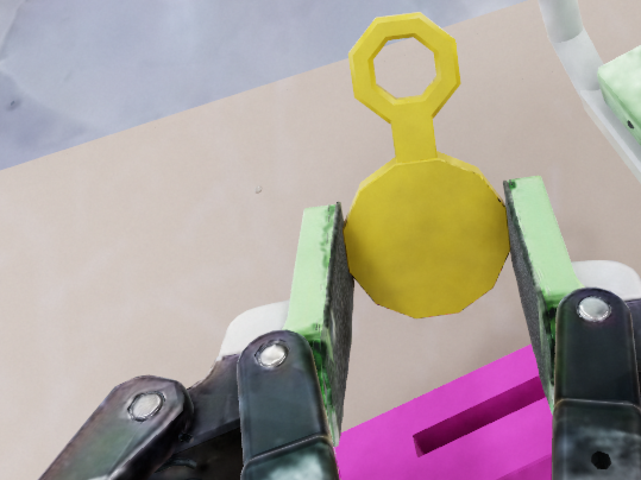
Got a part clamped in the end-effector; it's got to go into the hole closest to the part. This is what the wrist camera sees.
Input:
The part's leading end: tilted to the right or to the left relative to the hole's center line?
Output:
Left
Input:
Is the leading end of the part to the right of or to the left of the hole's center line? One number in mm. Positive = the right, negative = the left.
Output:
0.6
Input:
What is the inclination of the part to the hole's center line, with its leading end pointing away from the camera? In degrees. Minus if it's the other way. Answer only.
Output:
-11
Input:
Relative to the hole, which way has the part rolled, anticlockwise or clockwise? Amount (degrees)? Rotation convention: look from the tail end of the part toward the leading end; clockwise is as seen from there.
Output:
Clockwise, 7°
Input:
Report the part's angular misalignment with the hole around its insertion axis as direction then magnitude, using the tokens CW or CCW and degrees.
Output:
CW 7
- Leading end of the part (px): (436, 310)
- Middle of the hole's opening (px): (483, 413)
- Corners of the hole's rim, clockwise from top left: (412, 435), (546, 371), (556, 391), (417, 458)
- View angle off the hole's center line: 42°
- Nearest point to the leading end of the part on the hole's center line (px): (434, 312)
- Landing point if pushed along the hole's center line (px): (485, 411)
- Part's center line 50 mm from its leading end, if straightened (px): (350, 129)
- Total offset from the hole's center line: 0.7 mm
